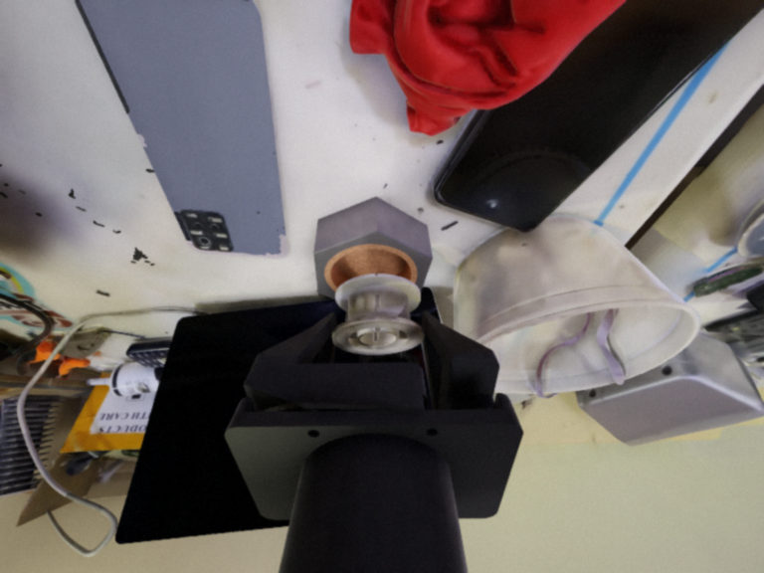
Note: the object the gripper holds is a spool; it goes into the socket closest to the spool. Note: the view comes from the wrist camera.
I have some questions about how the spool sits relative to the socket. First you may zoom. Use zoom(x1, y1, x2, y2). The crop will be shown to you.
zoom(300, 230, 470, 400)
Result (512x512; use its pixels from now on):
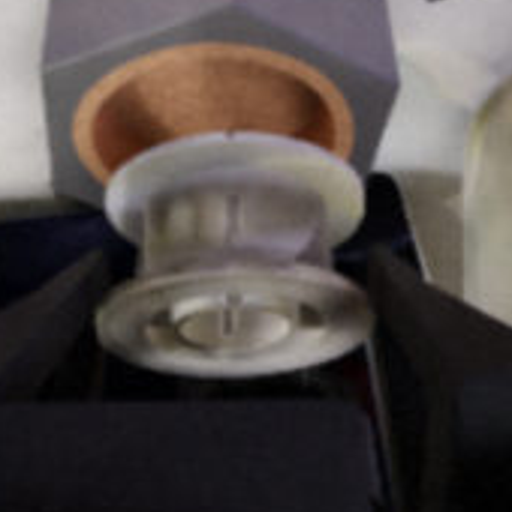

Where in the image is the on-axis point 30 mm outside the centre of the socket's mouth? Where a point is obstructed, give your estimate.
(217, 250)

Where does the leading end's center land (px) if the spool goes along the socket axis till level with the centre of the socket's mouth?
(234, 134)

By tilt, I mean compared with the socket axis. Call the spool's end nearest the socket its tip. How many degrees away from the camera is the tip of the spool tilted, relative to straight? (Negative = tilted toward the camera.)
-5°

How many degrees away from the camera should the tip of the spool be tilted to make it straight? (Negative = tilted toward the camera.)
5°

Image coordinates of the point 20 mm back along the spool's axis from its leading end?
(237, 284)

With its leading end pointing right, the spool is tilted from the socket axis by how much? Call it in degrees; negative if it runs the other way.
1

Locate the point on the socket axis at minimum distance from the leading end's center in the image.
(217, 211)

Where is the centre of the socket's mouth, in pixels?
(216, 143)

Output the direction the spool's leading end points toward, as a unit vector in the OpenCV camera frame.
[-0.01, -0.85, 0.52]

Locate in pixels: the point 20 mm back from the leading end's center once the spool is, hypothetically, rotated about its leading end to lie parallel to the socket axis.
(239, 281)

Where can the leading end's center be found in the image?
(236, 203)

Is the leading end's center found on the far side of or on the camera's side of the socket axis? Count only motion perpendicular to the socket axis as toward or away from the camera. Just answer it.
Camera's side

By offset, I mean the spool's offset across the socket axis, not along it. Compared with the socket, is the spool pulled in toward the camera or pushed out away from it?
Pulled in

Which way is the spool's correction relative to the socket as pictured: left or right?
Left

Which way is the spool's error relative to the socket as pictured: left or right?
Right
